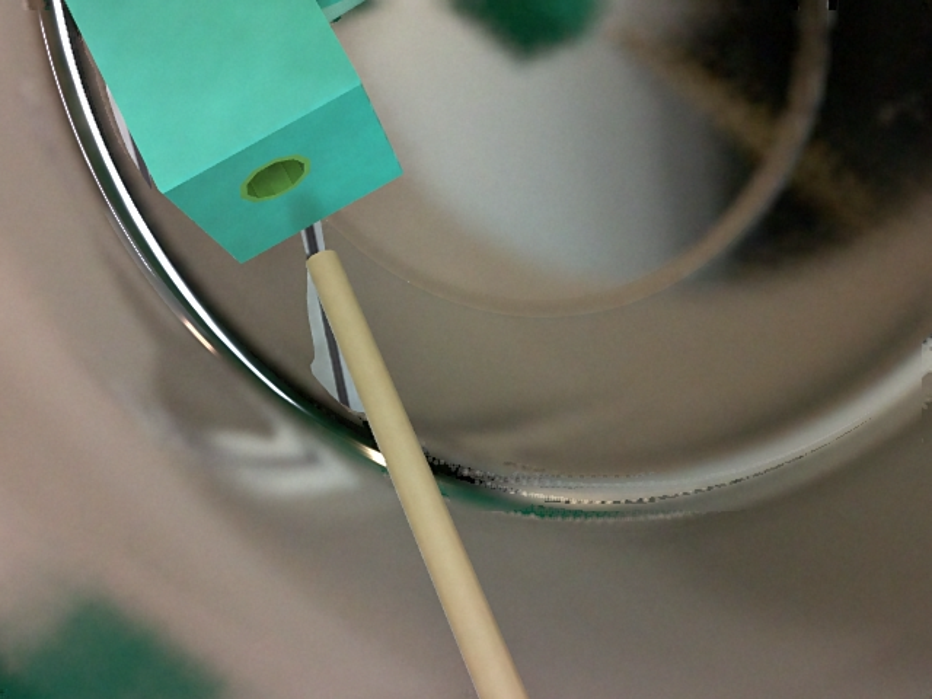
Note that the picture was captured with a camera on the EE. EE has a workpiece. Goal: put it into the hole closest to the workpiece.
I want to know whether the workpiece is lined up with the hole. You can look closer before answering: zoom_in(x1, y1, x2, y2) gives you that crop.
zoom_in(180, 140, 580, 540)
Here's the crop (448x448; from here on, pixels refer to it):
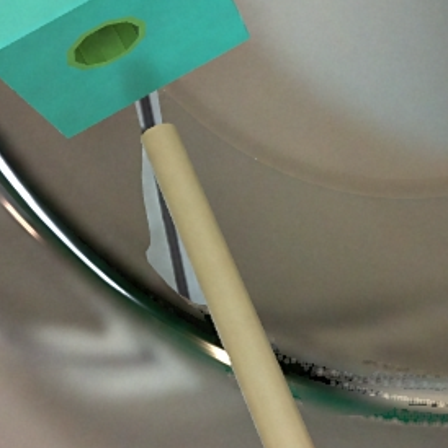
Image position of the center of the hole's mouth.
(106, 43)
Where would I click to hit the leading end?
(158, 133)
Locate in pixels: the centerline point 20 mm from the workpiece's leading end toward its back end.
(220, 283)
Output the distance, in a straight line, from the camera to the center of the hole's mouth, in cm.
14.5 cm
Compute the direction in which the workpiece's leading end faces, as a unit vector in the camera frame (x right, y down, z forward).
[-0.39, -0.85, 0.35]
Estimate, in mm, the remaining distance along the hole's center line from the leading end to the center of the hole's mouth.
11.7 mm
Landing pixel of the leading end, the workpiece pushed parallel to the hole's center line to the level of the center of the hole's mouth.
(114, 51)
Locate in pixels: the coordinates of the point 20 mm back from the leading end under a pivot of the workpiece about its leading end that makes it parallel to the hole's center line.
(236, 282)
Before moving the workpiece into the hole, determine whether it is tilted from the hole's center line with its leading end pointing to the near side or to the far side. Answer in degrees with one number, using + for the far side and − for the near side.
6.5
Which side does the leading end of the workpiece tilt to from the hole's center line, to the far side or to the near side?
Far side
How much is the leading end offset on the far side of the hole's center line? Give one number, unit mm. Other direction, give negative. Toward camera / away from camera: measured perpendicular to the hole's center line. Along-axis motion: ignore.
2.8
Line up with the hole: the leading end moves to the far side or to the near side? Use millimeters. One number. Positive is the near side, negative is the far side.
2.8
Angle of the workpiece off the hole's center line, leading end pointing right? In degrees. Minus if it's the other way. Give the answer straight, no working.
4.7
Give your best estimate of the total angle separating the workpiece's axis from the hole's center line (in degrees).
8.0
